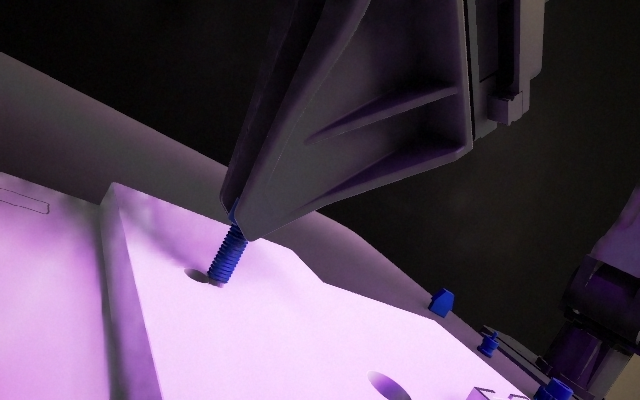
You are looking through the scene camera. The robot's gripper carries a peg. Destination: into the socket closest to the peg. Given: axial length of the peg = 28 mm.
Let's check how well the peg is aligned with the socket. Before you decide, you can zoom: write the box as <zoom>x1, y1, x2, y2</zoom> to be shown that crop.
<zoom>160, 220, 260, 320</zoom>
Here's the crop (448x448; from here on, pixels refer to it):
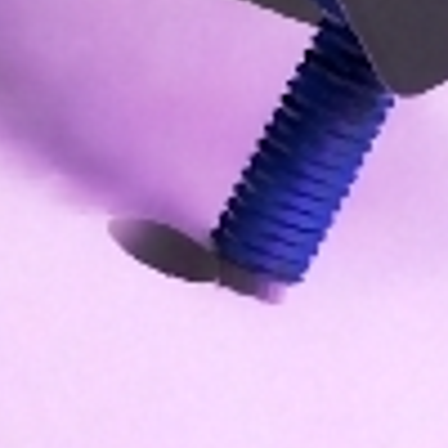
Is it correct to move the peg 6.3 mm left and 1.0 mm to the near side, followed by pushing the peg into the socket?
Not yet. Swing the peg's top 2° to the near side, pivoting on its bottom. Then make that move, and push it straight in.
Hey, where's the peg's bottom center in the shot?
(255, 258)
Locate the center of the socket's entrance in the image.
(165, 247)
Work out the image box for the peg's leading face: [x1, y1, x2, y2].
[206, 232, 303, 285]
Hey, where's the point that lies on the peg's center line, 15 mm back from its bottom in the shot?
(346, 83)
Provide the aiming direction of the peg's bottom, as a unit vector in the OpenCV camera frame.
[-0.46, 0.89, 0.04]
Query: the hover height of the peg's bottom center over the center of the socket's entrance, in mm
1.9 mm
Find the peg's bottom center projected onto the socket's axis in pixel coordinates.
(177, 224)
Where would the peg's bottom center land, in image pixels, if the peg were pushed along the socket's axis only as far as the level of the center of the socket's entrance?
(243, 280)
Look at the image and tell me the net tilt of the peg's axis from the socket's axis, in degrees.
3°
